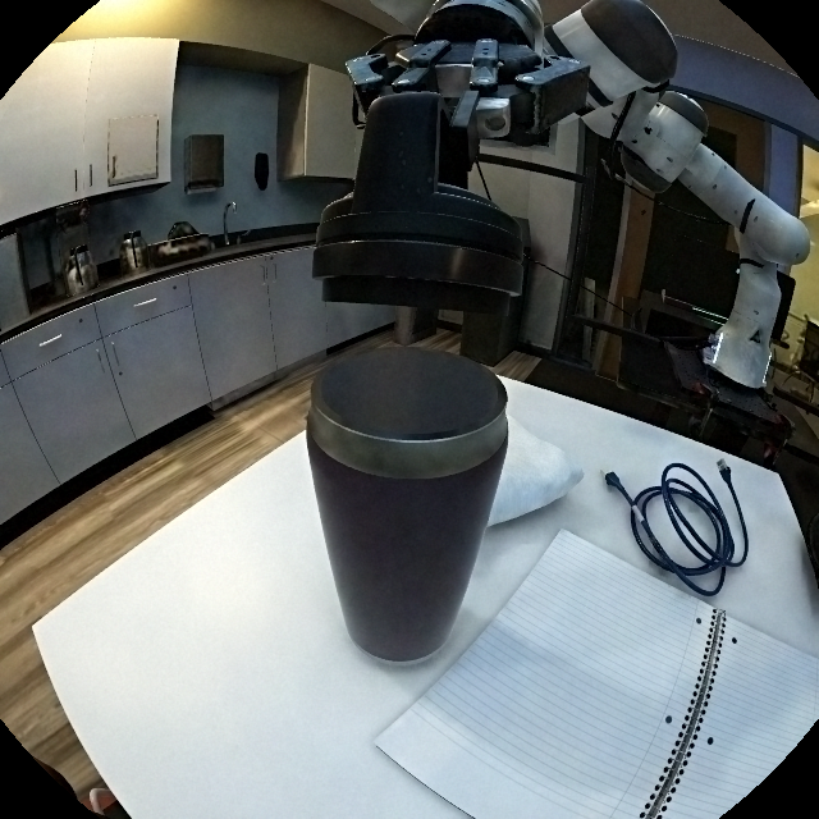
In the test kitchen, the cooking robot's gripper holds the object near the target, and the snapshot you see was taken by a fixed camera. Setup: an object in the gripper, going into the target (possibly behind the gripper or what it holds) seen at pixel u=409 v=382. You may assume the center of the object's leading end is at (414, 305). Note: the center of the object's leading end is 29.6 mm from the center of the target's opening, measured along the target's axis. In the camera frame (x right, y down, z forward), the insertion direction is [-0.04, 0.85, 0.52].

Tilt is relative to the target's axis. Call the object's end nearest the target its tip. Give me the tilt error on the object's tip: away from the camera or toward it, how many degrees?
Toward the camera, 14.1°
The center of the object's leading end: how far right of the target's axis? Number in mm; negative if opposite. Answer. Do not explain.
+0.7
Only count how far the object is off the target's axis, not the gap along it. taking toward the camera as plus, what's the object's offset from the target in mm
-5.5 mm
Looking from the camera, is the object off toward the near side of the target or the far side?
Far side
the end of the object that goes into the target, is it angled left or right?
left
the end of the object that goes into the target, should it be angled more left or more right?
right
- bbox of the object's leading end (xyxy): [321, 300, 507, 316]
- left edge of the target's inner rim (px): (322, 378)
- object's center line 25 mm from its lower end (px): (420, 240)
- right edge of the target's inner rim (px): (497, 386)
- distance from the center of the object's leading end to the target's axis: 5.5 mm
